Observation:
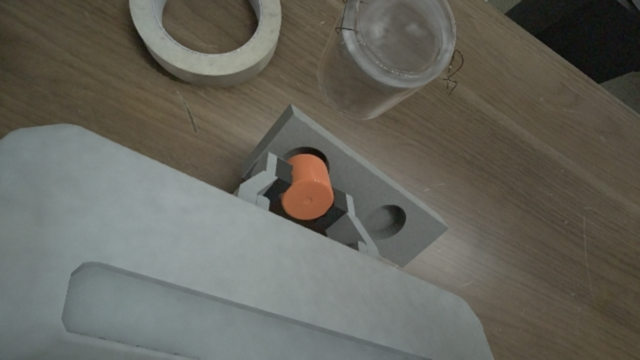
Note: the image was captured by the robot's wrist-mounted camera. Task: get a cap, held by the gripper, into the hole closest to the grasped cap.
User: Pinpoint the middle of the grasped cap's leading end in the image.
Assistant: [303, 174]

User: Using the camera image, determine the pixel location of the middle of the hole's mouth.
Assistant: [303, 170]

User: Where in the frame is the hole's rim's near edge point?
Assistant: [296, 147]

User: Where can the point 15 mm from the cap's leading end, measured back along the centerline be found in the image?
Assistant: [306, 190]

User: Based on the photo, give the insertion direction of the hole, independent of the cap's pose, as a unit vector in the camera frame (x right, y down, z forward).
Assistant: [-0.19, -0.53, 0.83]

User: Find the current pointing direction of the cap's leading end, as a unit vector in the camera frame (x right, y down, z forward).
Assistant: [-0.13, -0.57, 0.81]

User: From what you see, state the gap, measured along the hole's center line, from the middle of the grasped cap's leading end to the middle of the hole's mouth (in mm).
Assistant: 4.1

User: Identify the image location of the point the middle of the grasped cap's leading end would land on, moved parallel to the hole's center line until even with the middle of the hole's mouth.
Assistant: [302, 170]

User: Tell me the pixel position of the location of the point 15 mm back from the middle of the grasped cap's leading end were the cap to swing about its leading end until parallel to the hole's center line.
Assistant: [308, 188]

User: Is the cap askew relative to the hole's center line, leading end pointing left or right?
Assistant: Right

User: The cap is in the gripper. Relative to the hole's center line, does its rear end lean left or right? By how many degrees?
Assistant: 4° left
